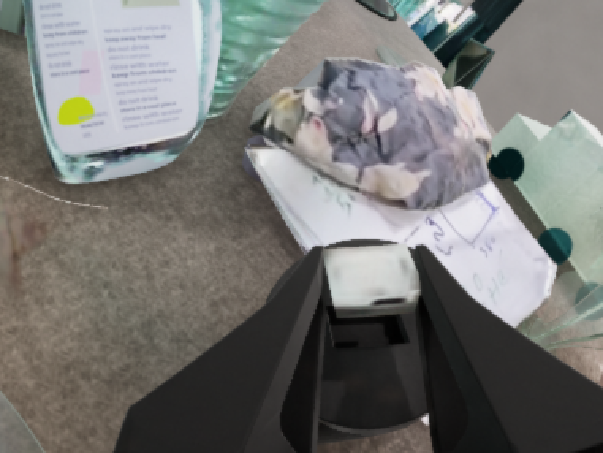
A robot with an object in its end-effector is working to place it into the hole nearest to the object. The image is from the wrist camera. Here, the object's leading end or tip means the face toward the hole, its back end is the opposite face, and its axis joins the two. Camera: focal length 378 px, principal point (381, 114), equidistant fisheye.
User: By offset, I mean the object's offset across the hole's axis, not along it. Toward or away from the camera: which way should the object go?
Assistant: Toward the camera
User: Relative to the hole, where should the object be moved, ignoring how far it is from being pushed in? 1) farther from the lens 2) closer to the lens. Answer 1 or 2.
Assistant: 2
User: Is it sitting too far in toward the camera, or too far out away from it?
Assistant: Too far out away from it
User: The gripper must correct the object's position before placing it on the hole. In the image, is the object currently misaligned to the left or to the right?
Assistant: To the right
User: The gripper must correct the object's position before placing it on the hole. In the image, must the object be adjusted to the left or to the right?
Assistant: To the left
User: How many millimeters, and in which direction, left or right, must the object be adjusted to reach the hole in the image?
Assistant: 1.7 mm, left
